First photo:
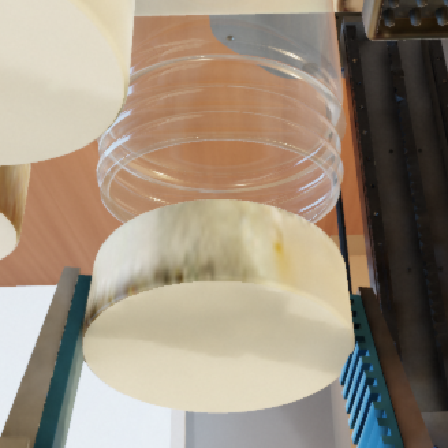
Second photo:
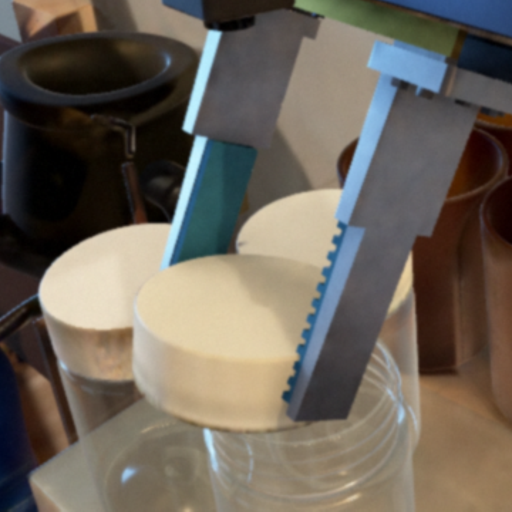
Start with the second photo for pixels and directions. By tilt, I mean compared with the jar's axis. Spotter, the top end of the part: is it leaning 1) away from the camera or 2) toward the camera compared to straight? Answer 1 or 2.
1
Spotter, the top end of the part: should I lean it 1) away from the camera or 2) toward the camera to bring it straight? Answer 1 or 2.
2
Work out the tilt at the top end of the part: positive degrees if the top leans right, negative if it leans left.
+11°
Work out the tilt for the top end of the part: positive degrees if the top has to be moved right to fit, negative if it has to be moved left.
-11°
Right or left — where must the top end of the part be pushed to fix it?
It must be pushed to the left.
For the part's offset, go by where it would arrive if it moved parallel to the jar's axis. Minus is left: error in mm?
-14.2 mm
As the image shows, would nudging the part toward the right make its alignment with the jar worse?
No
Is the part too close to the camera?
Yes.
